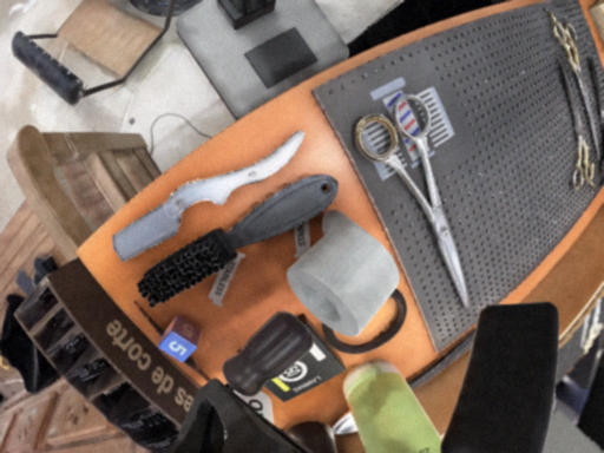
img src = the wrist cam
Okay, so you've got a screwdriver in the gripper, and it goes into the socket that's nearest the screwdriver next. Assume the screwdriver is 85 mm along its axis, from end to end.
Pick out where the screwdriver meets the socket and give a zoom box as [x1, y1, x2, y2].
[230, 270, 390, 430]
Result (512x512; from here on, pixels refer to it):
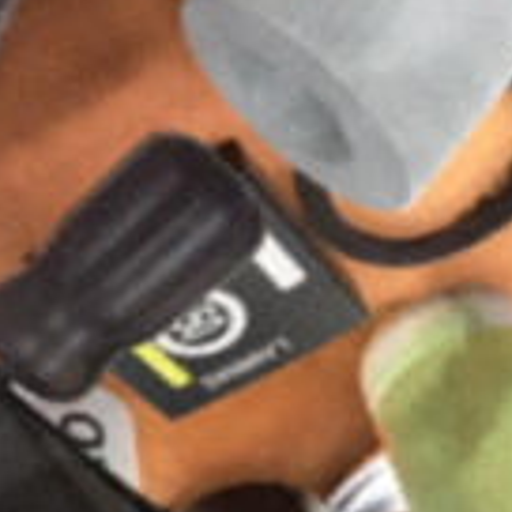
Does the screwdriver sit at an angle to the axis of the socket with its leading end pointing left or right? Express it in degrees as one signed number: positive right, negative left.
2
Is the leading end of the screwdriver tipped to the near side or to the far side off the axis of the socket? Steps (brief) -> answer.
If it were straight, the screwdriver would be seen about 77° from end-on
It's seen about 88° from end-on
Its back end leans 88 - 77 = 11° to the far side, so its leading end points to the near side
Answer: Near side
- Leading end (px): (228, 168)
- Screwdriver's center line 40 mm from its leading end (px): (42, 336)
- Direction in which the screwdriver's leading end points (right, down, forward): [0.72, -0.64, 0.27]
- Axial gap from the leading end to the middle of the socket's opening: 14.0 mm
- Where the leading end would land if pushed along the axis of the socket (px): (287, 107)
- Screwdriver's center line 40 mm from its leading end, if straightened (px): (42, 346)
